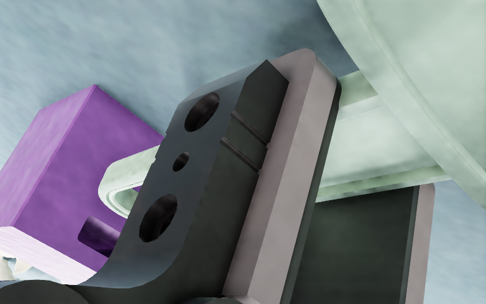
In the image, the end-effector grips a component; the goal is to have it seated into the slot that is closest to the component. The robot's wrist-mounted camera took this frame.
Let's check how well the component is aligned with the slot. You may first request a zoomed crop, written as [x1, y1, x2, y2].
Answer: [0, 74, 230, 304]
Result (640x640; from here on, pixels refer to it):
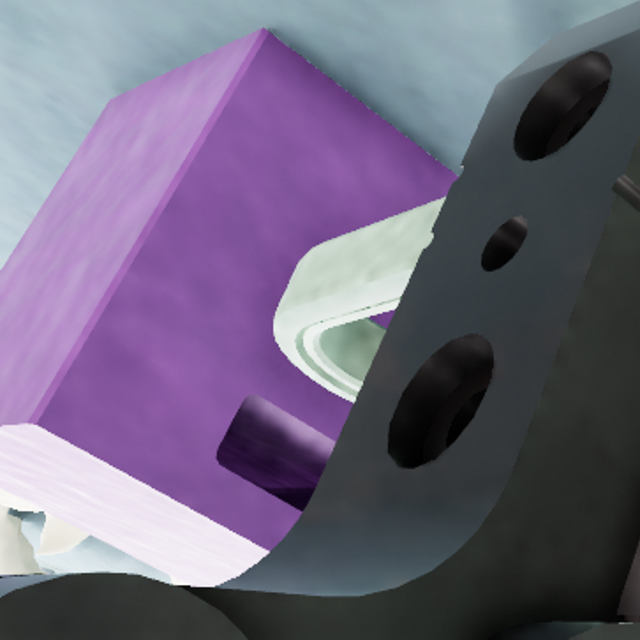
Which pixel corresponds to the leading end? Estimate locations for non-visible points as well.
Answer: (333, 354)
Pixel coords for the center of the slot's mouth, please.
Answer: (320, 477)
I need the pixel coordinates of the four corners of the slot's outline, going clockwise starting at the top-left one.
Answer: (249, 389), (419, 492), (388, 561), (211, 460)
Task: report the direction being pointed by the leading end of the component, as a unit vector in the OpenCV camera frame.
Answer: [-0.71, 0.21, 0.67]
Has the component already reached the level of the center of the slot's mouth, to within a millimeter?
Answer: no
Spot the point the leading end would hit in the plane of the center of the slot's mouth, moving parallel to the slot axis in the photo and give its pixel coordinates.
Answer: (246, 365)
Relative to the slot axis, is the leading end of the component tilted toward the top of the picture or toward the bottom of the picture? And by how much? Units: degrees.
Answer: down, 5°
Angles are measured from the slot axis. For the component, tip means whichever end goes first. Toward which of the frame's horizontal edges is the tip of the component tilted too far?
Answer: Toward the bottom edge
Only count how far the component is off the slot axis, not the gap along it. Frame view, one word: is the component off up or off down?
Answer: up
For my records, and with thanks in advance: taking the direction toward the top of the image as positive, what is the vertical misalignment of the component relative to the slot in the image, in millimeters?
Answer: +11.0 mm
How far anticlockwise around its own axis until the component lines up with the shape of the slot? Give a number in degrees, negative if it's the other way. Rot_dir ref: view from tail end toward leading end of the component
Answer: -1
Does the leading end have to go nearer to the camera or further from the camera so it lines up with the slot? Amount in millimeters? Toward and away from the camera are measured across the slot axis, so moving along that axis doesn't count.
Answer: further, 7.4 mm
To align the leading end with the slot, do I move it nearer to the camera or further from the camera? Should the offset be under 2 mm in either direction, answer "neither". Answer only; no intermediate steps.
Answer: further
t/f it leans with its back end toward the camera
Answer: false
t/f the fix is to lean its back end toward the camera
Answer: true
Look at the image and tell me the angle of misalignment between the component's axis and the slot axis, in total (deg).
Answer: 6°
